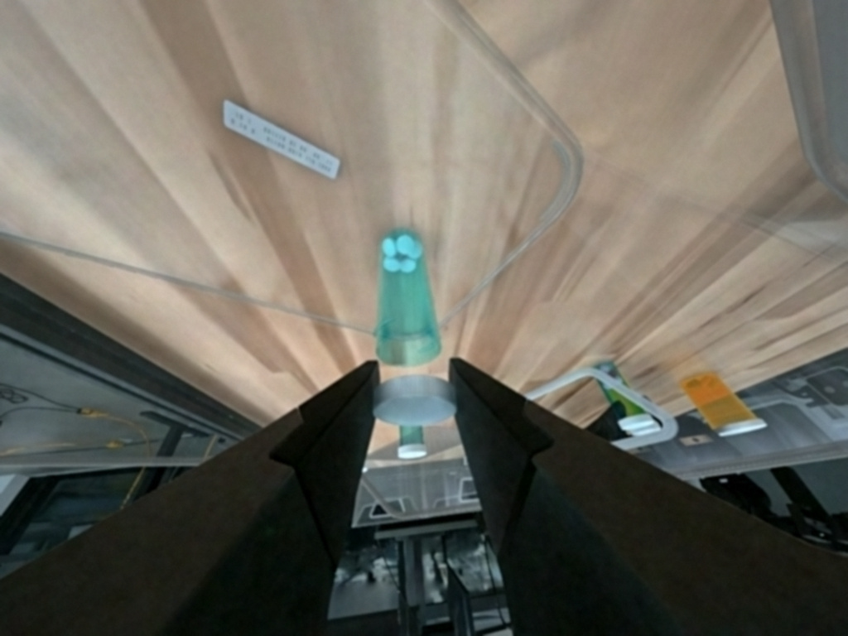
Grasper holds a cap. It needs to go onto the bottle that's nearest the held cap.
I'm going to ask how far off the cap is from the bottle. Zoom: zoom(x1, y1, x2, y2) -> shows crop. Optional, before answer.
zoom(340, 280, 490, 430)
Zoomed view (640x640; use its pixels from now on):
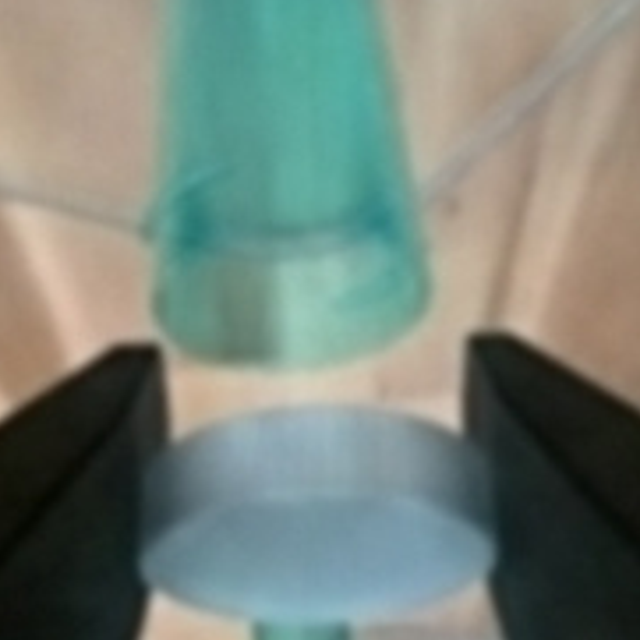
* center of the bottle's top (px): (294,307)
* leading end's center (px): (317,483)
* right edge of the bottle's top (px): (434,295)
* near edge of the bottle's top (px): (287,224)
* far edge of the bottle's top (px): (299,374)
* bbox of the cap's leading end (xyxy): [144, 401, 488, 547]
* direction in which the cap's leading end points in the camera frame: [-0.04, -0.76, 0.65]
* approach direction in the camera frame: [-0.10, -0.77, 0.62]
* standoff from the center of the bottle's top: 0.0129 m
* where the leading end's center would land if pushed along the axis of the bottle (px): (305,336)
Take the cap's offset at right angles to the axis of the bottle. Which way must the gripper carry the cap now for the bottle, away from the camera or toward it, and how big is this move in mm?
Toward the camera, 4.9 mm.
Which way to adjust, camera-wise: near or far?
Near.
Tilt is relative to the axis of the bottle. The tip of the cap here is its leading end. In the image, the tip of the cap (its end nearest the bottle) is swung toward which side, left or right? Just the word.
right
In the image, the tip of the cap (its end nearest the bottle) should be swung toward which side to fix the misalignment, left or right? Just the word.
left
